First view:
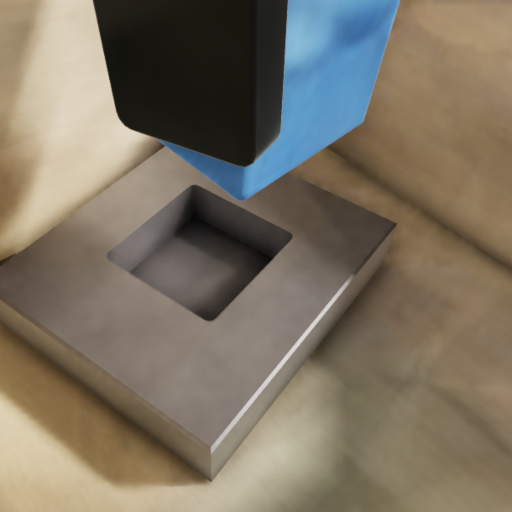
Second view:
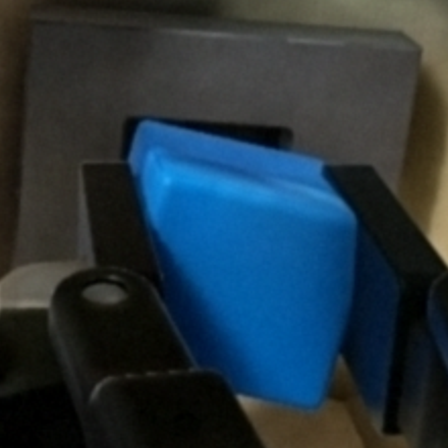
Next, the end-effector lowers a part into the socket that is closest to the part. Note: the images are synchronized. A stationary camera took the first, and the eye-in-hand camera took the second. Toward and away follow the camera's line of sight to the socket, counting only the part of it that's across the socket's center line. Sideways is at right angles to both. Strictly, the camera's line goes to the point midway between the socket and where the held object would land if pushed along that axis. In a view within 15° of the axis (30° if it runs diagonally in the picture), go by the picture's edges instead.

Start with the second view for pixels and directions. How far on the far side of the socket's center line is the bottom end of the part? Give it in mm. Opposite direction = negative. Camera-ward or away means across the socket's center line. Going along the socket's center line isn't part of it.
-7.9

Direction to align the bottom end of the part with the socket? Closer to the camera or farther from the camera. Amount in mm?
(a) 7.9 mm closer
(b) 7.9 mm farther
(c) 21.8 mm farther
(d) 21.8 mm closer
b

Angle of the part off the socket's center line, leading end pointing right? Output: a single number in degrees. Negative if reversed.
-2

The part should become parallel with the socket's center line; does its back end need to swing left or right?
Left

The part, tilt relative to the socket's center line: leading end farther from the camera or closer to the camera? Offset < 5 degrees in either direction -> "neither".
neither

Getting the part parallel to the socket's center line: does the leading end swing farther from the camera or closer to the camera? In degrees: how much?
Closer, 2 degrees

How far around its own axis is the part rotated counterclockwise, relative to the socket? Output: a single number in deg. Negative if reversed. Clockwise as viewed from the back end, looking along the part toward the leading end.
-9

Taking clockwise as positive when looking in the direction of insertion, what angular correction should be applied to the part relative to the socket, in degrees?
-9°
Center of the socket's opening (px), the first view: (201, 245)
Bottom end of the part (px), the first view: (244, 121)
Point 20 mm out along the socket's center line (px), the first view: (199, 168)
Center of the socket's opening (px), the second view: (200, 197)
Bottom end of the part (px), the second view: (208, 223)
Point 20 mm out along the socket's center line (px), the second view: (215, 240)
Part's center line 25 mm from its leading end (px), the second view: (238, 286)
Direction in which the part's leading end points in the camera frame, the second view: [-0.03, -0.24, 0.97]
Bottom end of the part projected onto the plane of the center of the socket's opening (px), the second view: (185, 158)
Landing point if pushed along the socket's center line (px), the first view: (237, 251)
